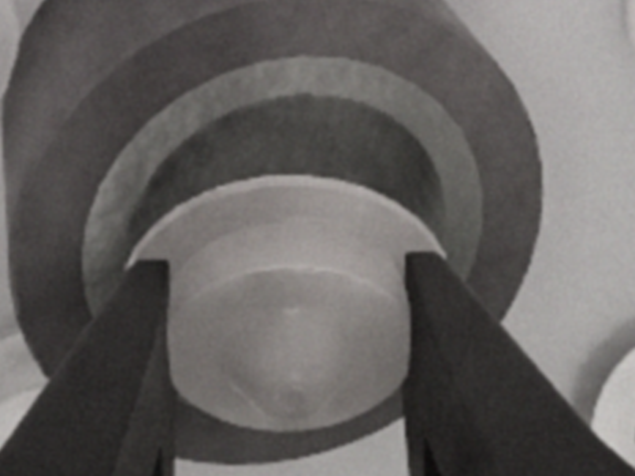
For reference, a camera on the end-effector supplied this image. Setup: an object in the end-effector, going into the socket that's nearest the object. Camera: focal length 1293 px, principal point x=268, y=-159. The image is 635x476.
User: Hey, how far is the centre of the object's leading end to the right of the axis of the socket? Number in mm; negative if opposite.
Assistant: -1.5

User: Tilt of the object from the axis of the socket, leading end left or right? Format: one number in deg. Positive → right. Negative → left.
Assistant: 15

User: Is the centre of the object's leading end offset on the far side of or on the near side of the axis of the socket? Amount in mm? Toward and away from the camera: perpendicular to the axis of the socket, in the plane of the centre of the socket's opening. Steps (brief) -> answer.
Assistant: Leading end at x=286, y=283, socket at x=289, y=242
Gap along the axis ≈ 7.9 mm
Pushed straight in, it lands at x=266, y=231
Its miss has a component of 19.5 px to the near side
Scale that way ≈ 8.91 px/mm
Offset = 19.5 / 8.91 = 2.2 mm
=> 2.2 mm to the near side

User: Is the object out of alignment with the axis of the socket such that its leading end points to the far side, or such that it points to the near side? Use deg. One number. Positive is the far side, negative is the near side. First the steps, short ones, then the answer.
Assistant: If it were straight, the object would be seen about 39° from end-on
It's seen about 50° from end-on
Its back end leans 50 - 39 = 11° to the far side, so its leading end points to the near side
=> -11

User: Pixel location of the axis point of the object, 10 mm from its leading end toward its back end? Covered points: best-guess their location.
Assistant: x=290, y=383

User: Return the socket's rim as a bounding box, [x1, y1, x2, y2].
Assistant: [123, 93, 445, 381]

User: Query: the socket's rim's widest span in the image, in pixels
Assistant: 332

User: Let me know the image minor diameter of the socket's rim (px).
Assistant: 273

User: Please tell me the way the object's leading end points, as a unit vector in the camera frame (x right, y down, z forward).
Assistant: [-0.02, -0.52, 0.85]

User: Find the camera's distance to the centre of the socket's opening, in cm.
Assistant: 12.7 cm
